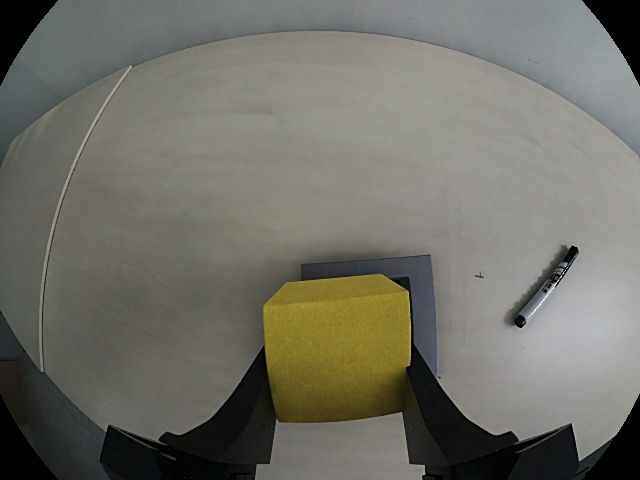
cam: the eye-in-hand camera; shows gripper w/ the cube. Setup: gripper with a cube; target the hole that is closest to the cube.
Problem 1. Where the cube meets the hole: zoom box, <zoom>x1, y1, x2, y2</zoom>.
<zoom>220, 180, 480, 440</zoom>
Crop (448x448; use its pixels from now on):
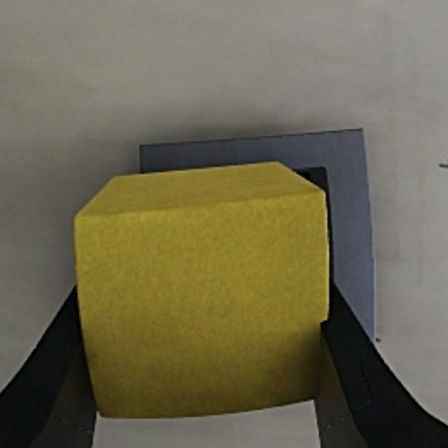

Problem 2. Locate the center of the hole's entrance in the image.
(258, 248)

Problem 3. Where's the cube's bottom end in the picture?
(201, 248)

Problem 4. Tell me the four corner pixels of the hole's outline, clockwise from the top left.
(175, 177), (326, 165), (335, 311), (184, 326)

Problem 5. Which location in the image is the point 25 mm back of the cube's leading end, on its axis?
(203, 274)

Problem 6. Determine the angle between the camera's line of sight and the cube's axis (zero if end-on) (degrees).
19

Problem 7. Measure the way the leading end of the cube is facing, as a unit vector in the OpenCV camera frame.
[0.04, 0.01, 1.00]

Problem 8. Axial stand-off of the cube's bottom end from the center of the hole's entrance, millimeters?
Hard to tell when looking along the axis: probably 15 to 34 mm. A look from the side would settle it.

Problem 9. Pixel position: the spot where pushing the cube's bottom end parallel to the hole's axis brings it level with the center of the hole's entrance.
(201, 242)

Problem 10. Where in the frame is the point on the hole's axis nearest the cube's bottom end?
(266, 254)

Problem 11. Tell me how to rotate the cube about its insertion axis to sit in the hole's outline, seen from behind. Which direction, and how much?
Clockwise, 2 degrees

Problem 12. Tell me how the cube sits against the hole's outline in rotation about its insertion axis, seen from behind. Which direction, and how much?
Counterclockwise, 2 degrees

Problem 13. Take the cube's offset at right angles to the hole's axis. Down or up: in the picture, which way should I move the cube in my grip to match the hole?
down

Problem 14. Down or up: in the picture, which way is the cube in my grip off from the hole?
up

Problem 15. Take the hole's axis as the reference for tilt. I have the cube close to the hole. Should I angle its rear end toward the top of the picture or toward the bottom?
Top

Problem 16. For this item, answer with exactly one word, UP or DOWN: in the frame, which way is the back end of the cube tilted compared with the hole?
DOWN

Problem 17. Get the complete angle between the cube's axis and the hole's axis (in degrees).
13
